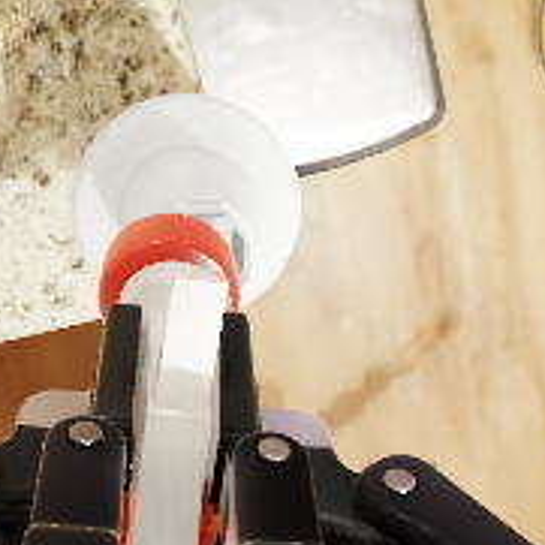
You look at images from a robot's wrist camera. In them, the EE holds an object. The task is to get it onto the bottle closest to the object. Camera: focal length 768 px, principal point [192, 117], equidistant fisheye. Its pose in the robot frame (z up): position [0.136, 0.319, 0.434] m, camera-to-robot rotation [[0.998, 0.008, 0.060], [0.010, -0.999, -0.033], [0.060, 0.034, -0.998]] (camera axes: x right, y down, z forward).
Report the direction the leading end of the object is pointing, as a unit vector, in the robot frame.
[0.03, 0.23, -0.97]

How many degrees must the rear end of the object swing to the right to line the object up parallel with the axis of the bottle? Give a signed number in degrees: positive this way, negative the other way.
1.7

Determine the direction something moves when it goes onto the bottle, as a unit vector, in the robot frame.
[0.00, 0.00, -1.00]

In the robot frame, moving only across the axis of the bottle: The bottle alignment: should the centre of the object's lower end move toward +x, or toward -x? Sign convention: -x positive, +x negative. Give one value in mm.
-9.3

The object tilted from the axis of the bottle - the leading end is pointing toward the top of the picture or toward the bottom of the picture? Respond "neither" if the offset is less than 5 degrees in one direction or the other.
Up

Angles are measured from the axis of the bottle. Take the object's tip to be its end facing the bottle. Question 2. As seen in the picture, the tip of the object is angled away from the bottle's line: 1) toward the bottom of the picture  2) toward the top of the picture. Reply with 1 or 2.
2

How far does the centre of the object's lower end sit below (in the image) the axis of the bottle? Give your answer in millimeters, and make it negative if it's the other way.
1.5

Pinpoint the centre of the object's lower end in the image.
[169, 274]

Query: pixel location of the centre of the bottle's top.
[204, 262]

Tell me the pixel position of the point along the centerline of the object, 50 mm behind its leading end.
[169, 393]

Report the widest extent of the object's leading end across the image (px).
134 px

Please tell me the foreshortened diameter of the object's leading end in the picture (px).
118 px

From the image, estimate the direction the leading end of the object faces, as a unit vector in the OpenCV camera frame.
[-0.03, -0.26, 0.97]

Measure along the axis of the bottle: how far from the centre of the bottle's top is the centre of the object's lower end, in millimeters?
Can't tell exactly when looking along the axis: roughly 2 to 22 mm. A look from the side would settle it.

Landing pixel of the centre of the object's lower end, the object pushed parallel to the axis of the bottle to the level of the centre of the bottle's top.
[168, 268]

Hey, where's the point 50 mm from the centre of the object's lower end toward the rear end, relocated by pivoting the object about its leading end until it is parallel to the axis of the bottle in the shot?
[177, 338]

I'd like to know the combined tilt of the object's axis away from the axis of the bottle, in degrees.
13.3 degrees
